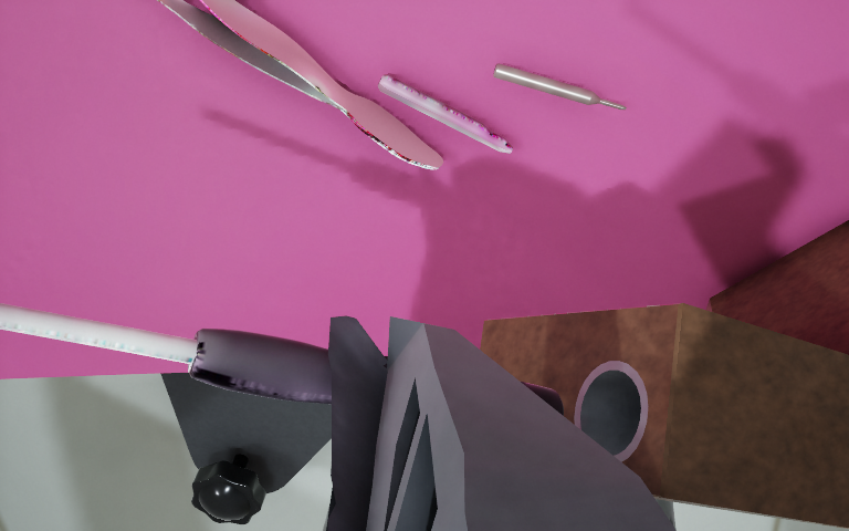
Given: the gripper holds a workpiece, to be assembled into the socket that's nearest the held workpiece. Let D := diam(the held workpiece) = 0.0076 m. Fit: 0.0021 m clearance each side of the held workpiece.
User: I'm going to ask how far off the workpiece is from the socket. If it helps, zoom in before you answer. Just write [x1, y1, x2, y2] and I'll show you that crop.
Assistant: [500, 290, 740, 530]
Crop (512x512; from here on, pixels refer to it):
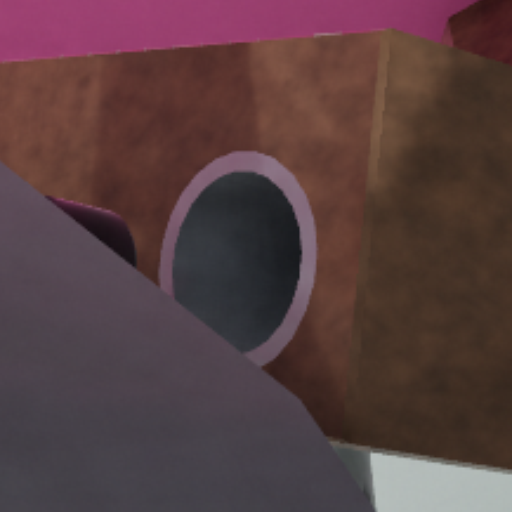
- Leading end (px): (108, 269)
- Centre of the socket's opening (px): (234, 262)
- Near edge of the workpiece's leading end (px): (141, 277)
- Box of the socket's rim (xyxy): [172, 171, 301, 355]
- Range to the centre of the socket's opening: 13.2 cm
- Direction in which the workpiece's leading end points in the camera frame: [0.89, 0.22, 0.41]
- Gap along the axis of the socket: 10 mm
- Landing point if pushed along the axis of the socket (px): (231, 295)
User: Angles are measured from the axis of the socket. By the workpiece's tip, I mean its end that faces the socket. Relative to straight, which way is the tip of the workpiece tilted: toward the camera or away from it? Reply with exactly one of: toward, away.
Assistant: toward
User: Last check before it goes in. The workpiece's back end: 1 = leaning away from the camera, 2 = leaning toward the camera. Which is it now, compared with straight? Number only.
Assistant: 1
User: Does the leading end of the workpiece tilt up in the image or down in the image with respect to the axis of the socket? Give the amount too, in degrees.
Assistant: 1° up
